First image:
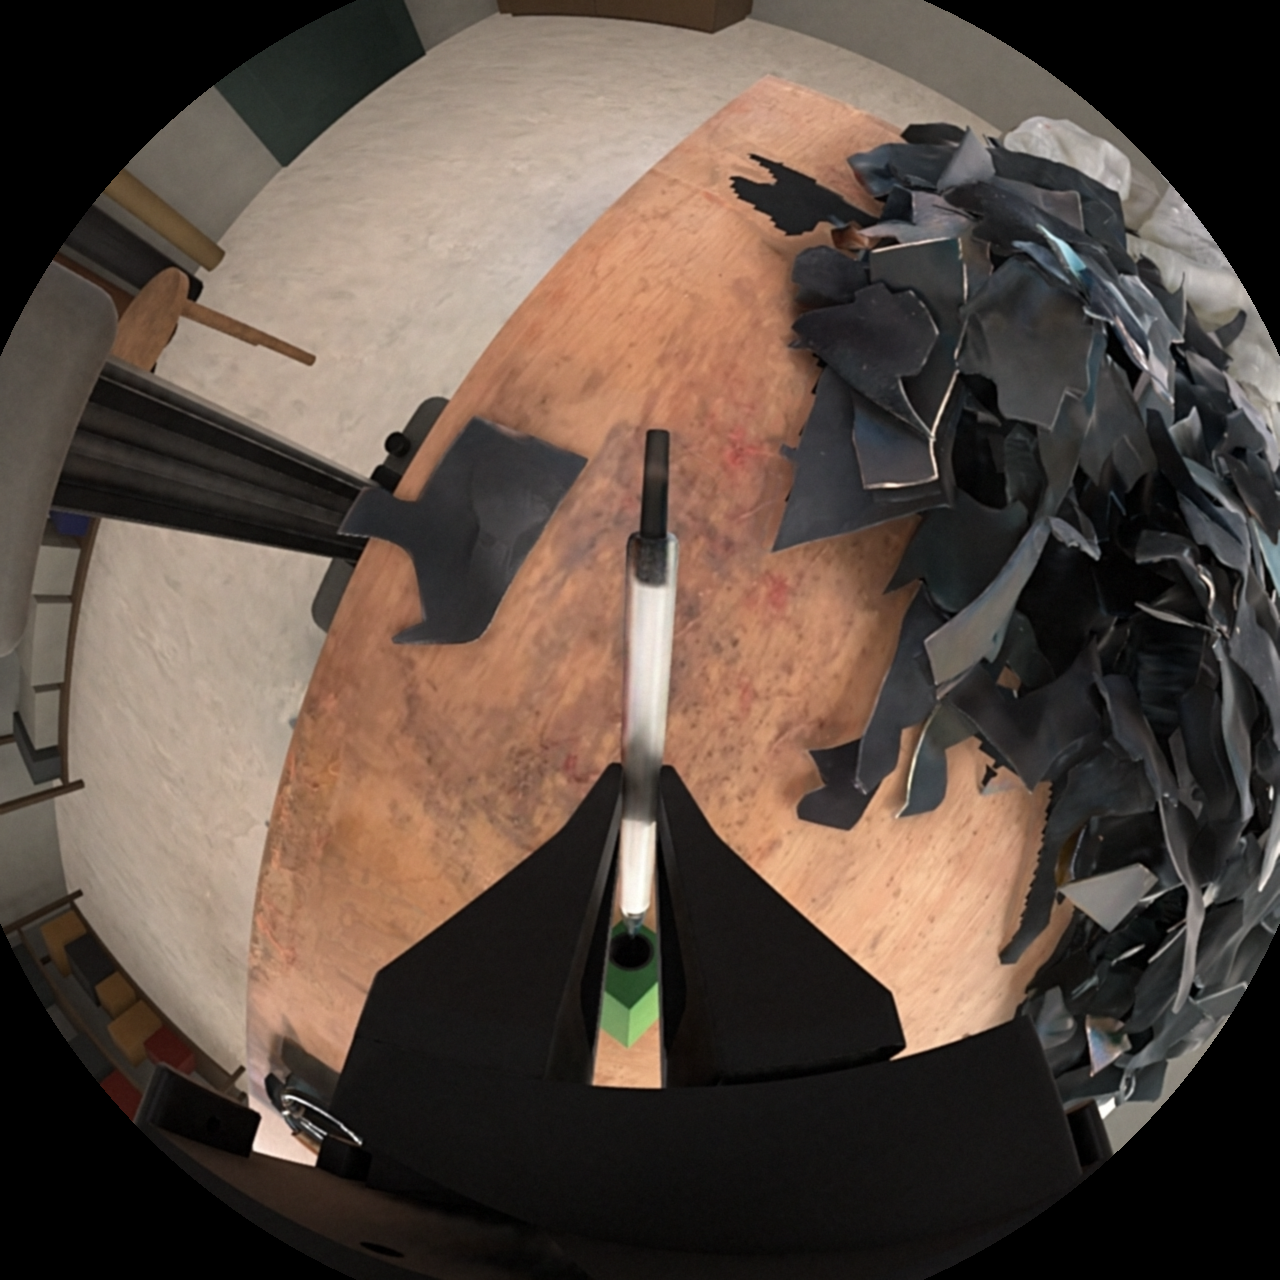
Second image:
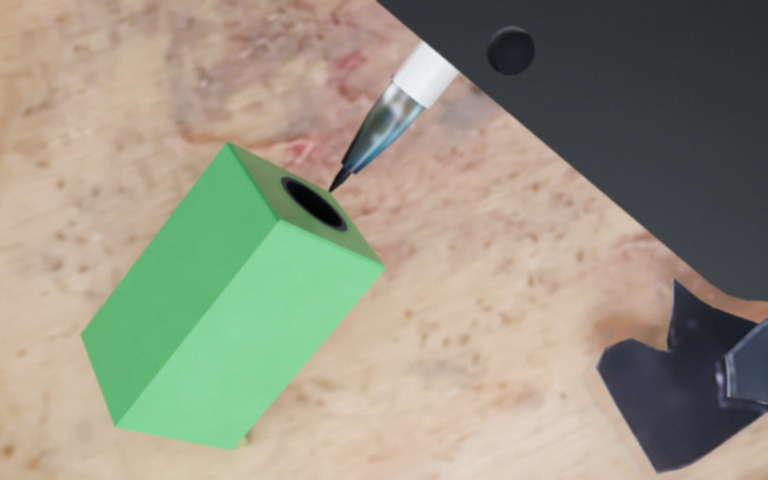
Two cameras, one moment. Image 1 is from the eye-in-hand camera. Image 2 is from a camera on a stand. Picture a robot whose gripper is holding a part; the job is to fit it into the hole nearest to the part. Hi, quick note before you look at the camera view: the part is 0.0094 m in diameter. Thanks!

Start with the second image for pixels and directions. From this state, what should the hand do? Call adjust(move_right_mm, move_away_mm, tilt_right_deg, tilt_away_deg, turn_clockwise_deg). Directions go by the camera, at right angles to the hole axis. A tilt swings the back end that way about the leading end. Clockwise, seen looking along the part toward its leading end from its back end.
adjust(-0.8, -3.3, 0, -1, 0)
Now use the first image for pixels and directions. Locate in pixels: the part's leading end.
(631, 939)
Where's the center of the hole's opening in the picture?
(630, 950)
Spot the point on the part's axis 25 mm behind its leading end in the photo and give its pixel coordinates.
(633, 900)
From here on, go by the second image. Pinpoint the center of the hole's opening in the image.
(314, 204)
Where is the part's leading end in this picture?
(328, 192)
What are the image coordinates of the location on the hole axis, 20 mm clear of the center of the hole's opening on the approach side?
(378, 123)
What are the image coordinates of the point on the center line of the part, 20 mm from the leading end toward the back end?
(393, 113)
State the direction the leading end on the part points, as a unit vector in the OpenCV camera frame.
[-0.63, 0.74, 0.23]
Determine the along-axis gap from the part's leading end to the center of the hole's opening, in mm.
2.8 mm
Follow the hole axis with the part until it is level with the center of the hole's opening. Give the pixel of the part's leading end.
(320, 203)
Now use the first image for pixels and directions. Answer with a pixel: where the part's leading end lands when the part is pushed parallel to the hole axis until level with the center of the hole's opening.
(631, 942)
